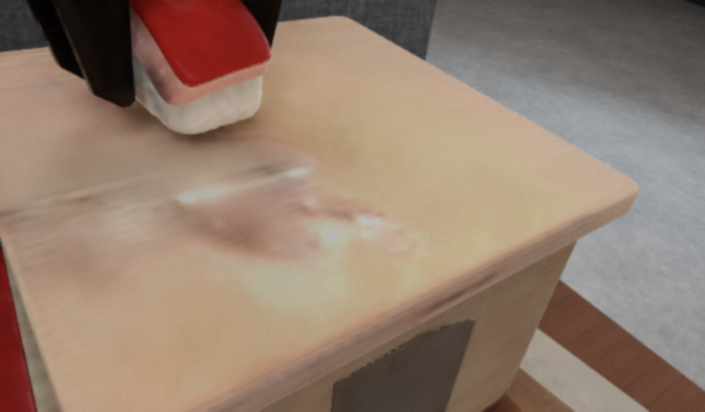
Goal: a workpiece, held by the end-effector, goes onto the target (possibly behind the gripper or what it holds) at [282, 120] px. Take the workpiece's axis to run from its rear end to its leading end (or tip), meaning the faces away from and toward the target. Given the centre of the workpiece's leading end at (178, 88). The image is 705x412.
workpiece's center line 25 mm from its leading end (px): (175, 3)
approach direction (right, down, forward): [-0.12, 0.80, 0.59]
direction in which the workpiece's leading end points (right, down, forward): [-0.18, 0.75, 0.63]
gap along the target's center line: 6.3 mm
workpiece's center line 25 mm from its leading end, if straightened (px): (171, 0)
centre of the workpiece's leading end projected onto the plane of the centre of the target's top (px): (180, 107)
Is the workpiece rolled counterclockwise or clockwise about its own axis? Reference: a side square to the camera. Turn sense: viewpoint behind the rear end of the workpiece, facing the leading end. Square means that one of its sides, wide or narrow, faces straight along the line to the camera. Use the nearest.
counterclockwise
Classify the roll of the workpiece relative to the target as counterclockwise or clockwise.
counterclockwise
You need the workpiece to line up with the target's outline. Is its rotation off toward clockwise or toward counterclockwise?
It's off toward counterclockwise.
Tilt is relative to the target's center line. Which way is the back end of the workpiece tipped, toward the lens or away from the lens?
Toward the lens
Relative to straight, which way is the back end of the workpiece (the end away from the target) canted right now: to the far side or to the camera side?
Camera side
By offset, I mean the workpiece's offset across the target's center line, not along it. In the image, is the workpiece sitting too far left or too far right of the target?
Left
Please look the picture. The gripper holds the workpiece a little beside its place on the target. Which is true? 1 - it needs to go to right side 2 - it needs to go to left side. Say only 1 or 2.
1
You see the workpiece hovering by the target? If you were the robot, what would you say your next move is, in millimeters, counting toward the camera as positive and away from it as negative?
+7.1 mm
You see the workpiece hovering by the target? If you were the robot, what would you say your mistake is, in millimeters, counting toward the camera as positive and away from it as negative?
-7.1 mm
